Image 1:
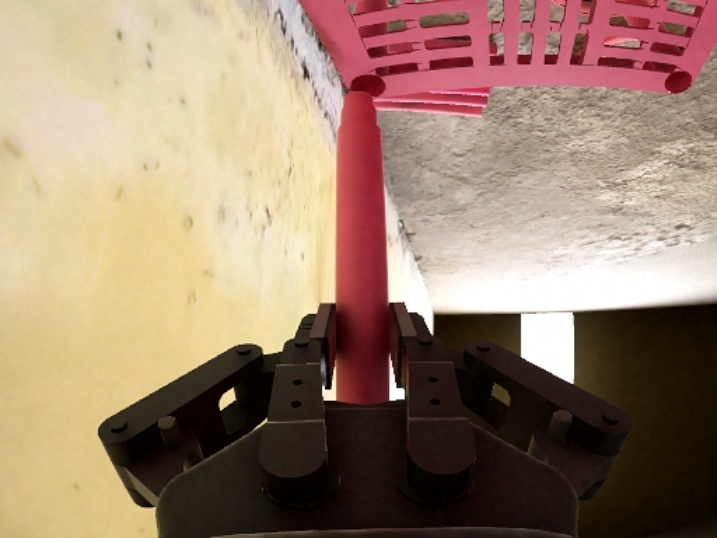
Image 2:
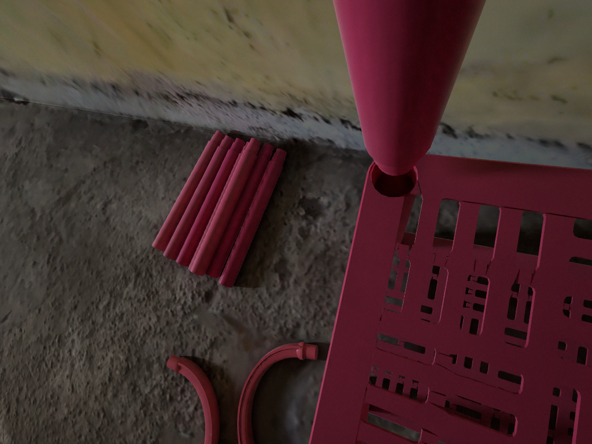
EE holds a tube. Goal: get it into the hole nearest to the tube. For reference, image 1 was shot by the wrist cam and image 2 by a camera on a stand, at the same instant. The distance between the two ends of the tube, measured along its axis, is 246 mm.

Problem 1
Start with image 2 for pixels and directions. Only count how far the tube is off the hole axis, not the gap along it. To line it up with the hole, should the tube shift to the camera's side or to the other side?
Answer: the camera's side
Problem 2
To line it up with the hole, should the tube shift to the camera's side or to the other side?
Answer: the camera's side
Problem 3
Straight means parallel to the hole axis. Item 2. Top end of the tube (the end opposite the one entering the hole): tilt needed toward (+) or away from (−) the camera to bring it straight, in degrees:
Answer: -4°
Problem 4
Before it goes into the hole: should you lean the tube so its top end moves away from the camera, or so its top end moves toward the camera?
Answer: away
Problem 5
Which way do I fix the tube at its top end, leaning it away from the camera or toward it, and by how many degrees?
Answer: Away from the camera, 4°
